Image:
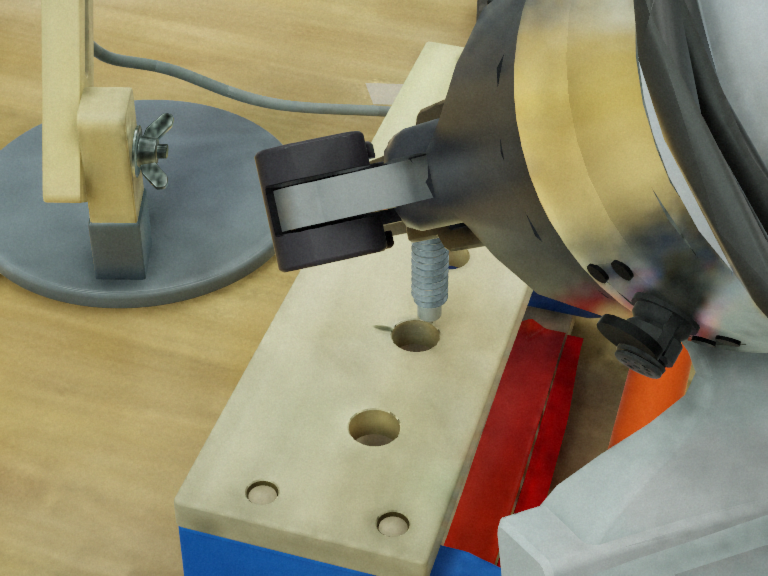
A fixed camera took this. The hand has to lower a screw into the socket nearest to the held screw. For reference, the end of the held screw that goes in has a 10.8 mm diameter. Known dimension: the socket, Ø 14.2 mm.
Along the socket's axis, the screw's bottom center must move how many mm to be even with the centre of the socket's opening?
2.9 mm
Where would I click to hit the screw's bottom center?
x=429, y=314
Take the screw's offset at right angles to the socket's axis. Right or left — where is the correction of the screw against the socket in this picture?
Left
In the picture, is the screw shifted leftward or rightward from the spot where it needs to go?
It's shifted rightward.
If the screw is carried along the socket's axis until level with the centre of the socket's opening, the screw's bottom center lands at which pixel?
x=429, y=322
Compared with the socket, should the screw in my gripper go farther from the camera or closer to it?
It should go closer to the camera.
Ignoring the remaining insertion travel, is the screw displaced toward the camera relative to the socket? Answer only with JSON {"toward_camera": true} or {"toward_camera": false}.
{"toward_camera": false}
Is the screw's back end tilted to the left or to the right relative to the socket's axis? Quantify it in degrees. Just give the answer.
1 degree left
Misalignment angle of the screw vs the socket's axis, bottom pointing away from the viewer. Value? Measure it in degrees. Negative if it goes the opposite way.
0
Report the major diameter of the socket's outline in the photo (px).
48
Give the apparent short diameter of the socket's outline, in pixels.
32
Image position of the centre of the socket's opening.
x=415, y=335
